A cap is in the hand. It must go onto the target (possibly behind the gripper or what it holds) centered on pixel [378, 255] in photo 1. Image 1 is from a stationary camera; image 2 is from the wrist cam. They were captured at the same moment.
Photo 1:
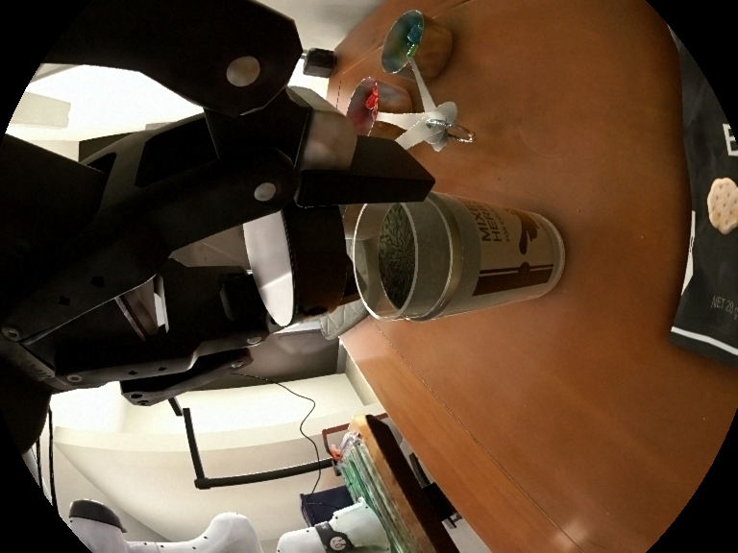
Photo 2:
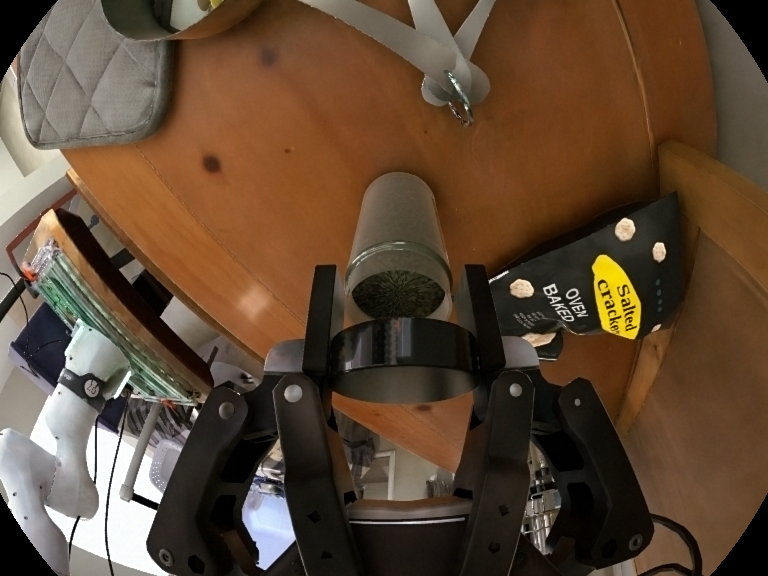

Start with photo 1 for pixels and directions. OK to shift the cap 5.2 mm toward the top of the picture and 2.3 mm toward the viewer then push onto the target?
Not yet. That move goes the wrong way. Tilt the cap's back end 10 degrees toward the top of the picture and 11 degrees away from the viewer, pivoting on its leading end. Move the cap 5.2 mm toward the bottom of the picture and 2.3 mm toward the viewer. Then slide it straight on.
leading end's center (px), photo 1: [303, 238]
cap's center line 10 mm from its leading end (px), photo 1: [270, 245]
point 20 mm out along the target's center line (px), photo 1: [314, 257]
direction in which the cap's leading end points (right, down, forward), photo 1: [0.79, -0.24, 0.57]
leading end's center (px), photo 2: [403, 350]
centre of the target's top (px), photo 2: [398, 310]
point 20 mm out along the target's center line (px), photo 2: [397, 354]
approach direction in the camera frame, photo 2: [0.04, -0.67, 0.75]
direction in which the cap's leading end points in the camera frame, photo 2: [0.02, -0.83, 0.56]
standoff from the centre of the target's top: 22.5 mm
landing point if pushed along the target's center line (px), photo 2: [403, 299]
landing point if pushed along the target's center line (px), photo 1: [374, 238]
